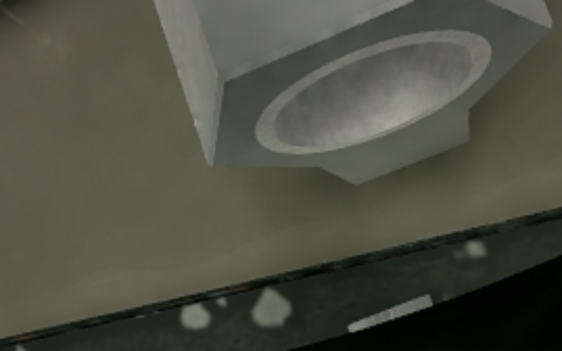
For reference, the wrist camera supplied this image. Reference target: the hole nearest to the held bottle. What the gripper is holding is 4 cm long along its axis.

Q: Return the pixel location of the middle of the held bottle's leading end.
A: (388, 310)

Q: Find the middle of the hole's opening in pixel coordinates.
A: (374, 101)

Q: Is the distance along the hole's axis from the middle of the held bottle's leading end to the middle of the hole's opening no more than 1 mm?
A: No

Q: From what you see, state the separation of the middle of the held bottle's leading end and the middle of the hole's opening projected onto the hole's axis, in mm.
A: 23.0 mm

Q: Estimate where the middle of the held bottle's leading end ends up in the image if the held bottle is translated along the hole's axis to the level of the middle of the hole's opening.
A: (333, 154)

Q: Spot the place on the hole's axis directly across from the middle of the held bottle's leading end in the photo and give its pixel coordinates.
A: (441, 289)

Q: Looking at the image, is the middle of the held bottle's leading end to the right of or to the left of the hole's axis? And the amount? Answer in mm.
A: Left, 7.0 mm

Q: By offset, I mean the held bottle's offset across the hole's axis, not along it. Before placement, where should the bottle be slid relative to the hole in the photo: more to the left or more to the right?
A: It should be slid more to the right.

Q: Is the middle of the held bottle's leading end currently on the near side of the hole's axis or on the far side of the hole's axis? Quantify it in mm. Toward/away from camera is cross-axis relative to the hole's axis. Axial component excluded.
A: Far side, 14.1 mm

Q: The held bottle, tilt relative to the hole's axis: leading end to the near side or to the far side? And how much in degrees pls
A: 0°

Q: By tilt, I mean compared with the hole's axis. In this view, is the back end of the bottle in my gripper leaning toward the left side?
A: No
